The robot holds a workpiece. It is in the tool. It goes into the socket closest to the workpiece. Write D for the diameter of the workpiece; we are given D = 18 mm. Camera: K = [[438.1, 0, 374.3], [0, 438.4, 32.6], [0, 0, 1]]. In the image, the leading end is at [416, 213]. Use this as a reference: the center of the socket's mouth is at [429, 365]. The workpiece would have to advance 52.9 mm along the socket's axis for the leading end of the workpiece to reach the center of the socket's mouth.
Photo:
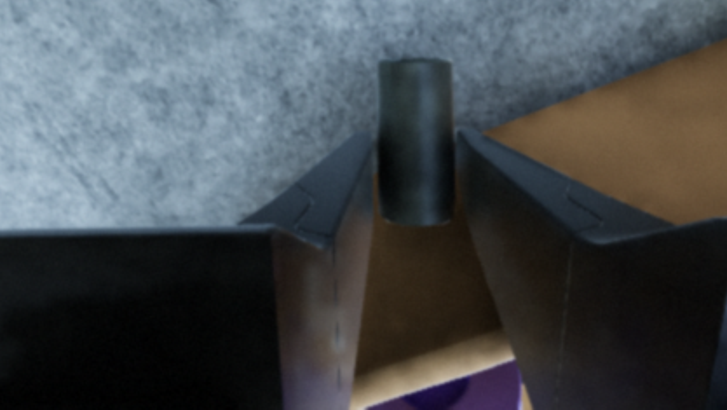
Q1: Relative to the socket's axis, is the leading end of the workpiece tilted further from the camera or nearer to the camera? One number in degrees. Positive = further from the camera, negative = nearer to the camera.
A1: -22.5

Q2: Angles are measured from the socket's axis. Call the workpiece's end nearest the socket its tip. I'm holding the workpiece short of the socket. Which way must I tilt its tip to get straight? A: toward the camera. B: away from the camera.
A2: B

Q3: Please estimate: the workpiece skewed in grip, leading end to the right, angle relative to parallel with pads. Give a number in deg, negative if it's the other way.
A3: -0.2

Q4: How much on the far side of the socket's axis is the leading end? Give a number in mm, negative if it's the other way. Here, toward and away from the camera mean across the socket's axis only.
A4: -0.3

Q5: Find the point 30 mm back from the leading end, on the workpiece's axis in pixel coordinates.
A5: [414, 84]

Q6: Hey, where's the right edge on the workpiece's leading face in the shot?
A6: [455, 213]

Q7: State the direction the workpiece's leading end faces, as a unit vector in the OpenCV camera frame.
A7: [0.01, 1.00, -0.04]

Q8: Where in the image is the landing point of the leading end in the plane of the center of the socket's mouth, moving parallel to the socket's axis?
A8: [431, 366]
